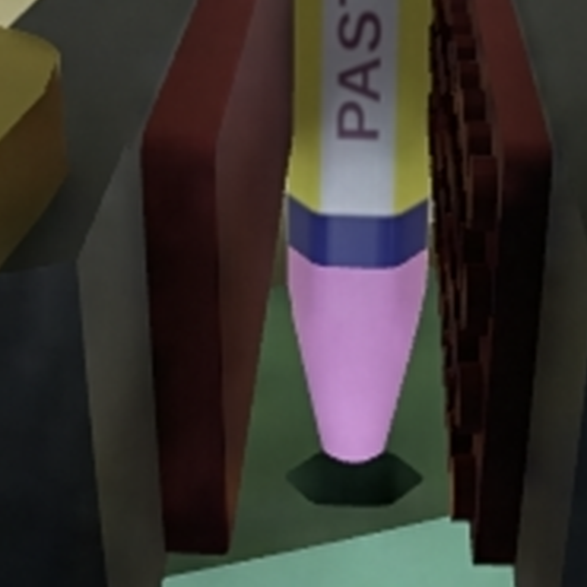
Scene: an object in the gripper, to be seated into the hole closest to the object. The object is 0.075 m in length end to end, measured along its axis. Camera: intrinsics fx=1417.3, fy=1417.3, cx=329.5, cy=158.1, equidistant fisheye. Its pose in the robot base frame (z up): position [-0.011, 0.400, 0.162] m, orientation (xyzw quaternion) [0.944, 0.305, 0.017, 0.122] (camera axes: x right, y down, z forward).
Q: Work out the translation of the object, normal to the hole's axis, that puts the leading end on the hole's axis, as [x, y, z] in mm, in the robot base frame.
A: [0.0, 0.0, -3.1]
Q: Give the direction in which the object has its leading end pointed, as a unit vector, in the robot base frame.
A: [0.57, -0.82, -0.07]
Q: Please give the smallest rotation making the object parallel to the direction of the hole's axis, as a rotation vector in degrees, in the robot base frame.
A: [-3, -2, 1]
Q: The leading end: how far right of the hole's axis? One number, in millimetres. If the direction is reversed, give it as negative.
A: 0
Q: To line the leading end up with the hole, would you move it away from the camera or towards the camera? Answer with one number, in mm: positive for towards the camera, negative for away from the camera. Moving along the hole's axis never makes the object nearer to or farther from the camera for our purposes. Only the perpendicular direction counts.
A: -3
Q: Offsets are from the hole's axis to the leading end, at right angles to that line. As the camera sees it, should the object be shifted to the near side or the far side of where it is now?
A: the far side
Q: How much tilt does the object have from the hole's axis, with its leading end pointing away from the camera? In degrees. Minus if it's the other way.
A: 4
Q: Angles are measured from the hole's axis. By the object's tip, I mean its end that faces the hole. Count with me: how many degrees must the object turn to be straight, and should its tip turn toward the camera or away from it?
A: 4 degrees, toward the camera.
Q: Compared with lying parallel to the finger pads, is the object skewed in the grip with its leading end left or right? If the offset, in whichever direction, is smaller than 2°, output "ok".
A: ok
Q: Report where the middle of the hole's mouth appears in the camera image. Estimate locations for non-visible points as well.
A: (354, 477)
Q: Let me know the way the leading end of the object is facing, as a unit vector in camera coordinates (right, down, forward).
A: [-0.01, 0.95, 0.31]
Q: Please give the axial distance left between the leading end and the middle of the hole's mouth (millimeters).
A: 4 mm
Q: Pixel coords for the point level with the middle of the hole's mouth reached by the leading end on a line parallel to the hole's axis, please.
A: (352, 492)
